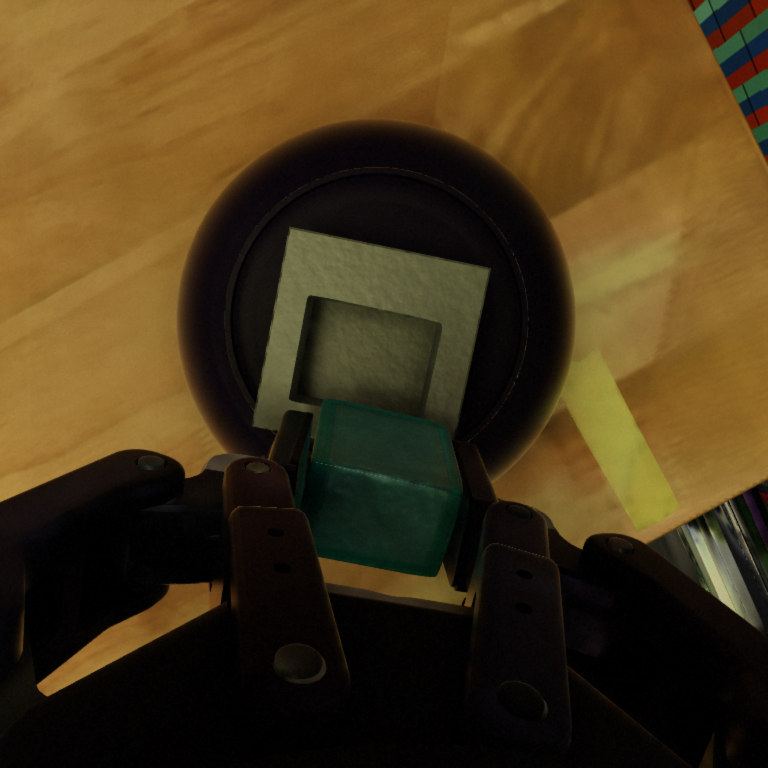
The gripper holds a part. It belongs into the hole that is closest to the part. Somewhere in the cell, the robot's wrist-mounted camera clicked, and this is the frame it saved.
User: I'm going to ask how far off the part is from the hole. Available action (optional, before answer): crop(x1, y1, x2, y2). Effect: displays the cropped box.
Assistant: crop(120, 180, 580, 640)
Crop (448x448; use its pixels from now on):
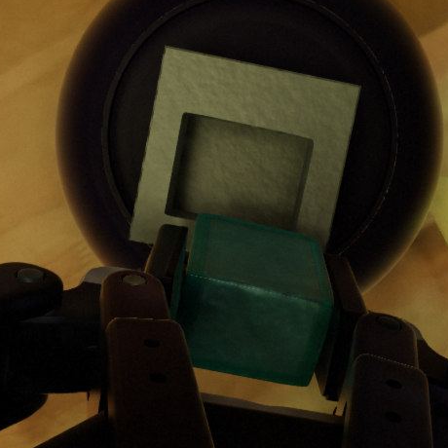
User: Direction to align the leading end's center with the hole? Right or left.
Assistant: Left
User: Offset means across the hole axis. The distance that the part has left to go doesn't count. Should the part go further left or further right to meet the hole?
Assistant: left
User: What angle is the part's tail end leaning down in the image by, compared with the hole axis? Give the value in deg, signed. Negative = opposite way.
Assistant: +16
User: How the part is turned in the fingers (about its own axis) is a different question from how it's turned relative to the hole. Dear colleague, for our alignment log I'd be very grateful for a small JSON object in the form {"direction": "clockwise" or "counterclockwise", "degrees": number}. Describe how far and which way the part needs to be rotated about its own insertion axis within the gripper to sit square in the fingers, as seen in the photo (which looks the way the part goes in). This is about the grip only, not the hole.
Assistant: {"direction": "counterclockwise", "degrees": 2}
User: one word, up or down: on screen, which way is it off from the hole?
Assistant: down
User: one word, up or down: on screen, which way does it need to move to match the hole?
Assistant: up
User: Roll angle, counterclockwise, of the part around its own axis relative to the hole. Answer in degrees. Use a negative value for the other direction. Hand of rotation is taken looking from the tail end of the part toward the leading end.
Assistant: -2
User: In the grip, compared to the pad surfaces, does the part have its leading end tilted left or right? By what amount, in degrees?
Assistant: 1° left
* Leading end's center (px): (248, 264)
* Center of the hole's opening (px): (239, 176)
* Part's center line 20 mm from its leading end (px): (249, 300)
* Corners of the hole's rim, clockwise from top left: (183, 111), (315, 138), (293, 240), (163, 214)
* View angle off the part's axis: 26°
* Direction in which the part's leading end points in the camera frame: [-0.02, -0.34, 0.94]
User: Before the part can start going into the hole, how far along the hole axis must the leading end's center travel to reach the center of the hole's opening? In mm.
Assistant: Hard to tell when looking along the axis: probably 11 to 31 mm. A side view would settle it.
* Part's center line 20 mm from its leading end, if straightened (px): (249, 279)
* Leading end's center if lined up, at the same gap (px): (238, 178)
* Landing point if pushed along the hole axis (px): (248, 254)
